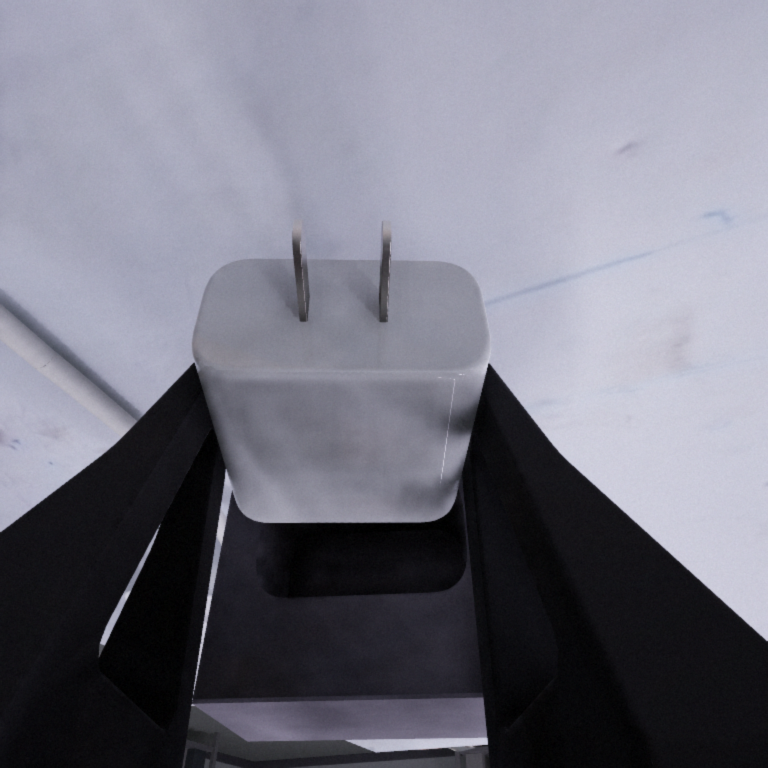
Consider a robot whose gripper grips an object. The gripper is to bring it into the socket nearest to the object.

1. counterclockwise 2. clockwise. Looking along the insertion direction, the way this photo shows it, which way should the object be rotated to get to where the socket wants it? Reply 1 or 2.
2

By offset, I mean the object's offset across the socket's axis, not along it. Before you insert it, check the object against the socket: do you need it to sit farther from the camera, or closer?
Closer

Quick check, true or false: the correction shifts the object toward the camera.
True

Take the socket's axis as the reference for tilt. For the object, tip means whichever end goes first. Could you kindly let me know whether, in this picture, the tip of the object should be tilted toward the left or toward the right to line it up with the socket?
The tip should be tilted toward the right.
